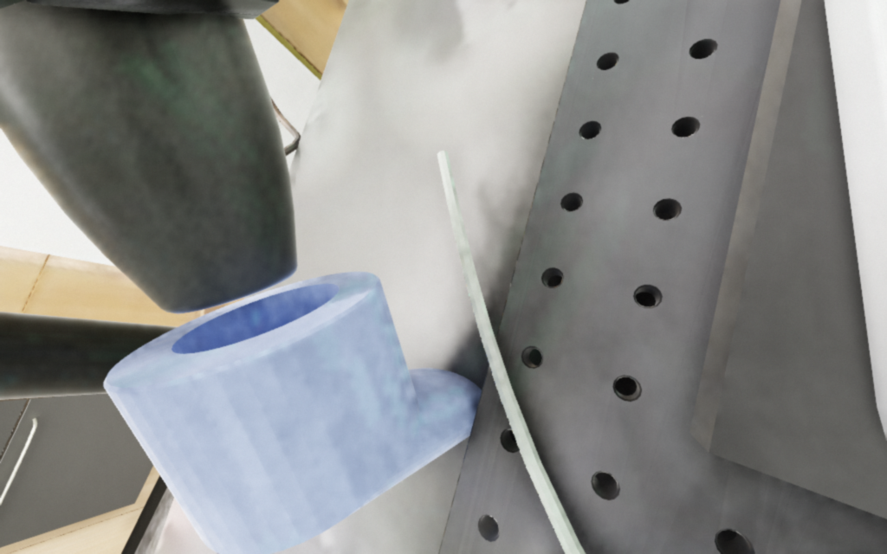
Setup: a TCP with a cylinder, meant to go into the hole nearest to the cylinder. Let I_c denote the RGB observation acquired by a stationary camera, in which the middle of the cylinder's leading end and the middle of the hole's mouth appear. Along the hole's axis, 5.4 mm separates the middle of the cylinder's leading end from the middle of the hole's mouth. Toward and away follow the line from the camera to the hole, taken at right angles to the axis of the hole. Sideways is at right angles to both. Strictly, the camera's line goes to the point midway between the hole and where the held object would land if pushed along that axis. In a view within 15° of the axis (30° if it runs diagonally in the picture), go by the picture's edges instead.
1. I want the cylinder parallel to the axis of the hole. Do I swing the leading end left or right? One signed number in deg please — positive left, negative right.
0

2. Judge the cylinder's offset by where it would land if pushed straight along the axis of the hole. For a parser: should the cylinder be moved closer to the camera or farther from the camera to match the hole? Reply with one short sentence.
It should be moved closer to the camera.

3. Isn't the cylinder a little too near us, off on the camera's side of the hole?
No

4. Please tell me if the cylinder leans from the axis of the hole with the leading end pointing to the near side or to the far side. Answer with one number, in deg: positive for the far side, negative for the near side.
-1
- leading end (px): [239, 291]
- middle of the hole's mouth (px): [264, 312]
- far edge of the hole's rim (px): [257, 300]
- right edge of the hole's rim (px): [336, 284]
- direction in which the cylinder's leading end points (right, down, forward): [0.24, 0.93, 0.26]
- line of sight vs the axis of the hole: 78 degrees
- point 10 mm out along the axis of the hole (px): [245, 268]
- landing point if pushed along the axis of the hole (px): [249, 314]
